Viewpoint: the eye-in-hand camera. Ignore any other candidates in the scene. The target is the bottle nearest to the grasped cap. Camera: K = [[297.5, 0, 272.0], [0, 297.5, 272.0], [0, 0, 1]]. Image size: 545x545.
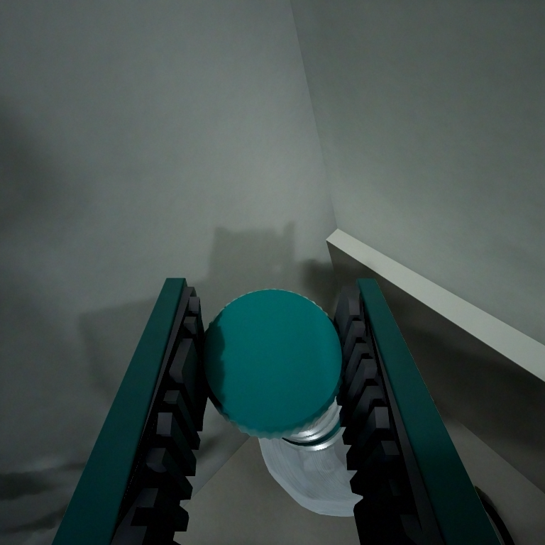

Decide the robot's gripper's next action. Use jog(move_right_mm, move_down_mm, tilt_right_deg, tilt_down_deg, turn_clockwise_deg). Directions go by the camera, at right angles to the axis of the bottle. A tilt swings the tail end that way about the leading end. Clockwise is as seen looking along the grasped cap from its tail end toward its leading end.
jog(-0.4, -0.1, -19, -1, 0)
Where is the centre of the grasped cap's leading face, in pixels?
(271, 365)
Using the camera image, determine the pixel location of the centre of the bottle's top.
(295, 388)
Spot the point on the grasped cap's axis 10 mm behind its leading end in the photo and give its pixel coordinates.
(272, 352)
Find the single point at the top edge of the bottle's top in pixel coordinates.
(293, 344)
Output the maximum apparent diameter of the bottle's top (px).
95
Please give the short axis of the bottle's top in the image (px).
87
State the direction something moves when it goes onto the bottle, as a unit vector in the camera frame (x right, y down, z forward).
[0.31, 0.53, 0.79]
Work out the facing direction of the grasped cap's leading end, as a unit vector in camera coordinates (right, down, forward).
[-0.02, 0.55, 0.84]
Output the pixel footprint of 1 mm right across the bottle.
3.1
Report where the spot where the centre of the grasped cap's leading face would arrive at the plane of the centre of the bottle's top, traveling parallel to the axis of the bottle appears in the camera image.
(296, 388)
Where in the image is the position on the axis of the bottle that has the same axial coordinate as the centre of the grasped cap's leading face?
(270, 365)
